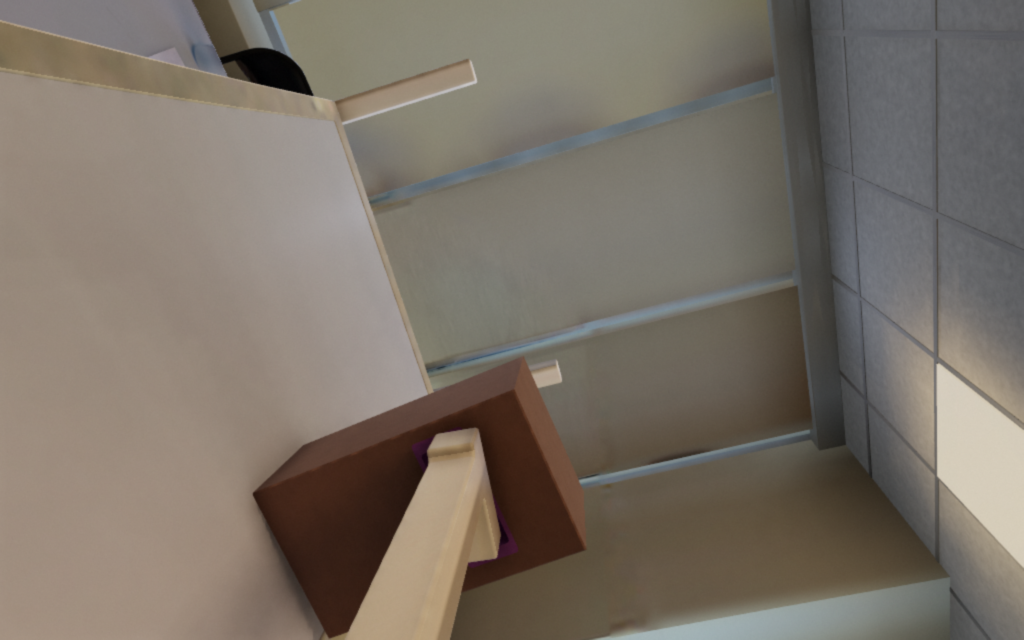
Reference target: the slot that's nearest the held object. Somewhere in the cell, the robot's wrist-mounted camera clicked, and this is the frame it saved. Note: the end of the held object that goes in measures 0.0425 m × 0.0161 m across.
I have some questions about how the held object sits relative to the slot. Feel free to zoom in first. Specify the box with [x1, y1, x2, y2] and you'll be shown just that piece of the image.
[300, 240, 700, 640]
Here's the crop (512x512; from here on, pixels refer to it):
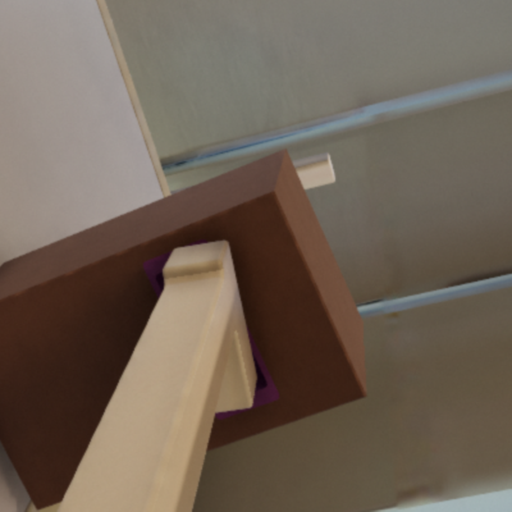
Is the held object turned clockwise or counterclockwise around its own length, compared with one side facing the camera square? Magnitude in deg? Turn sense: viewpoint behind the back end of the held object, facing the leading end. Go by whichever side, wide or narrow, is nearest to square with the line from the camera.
Counterclockwise, 27°
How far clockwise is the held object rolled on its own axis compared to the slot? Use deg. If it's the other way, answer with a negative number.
13
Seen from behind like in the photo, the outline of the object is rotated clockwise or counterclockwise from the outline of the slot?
clockwise
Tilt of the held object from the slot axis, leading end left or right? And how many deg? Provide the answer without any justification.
Left, 1°
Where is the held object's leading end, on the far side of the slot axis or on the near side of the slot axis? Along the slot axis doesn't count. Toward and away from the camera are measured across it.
Near side
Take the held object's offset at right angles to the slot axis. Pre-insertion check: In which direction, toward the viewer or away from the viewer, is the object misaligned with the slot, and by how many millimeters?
Toward the viewer, 6.6 mm
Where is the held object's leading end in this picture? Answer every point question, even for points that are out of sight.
(215, 313)
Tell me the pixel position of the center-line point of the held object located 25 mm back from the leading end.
(202, 357)
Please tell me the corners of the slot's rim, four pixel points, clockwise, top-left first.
(153, 275), (206, 254), (268, 386), (216, 405)
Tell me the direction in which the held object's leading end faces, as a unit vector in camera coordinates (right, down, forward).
[0.07, -0.19, 0.98]
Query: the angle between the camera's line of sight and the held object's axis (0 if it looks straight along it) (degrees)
27°
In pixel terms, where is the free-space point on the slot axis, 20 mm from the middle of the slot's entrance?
(199, 367)
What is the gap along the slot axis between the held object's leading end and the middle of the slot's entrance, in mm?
1.7 mm
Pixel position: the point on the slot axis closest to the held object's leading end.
(210, 334)
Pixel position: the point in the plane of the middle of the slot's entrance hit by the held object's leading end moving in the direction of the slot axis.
(216, 310)
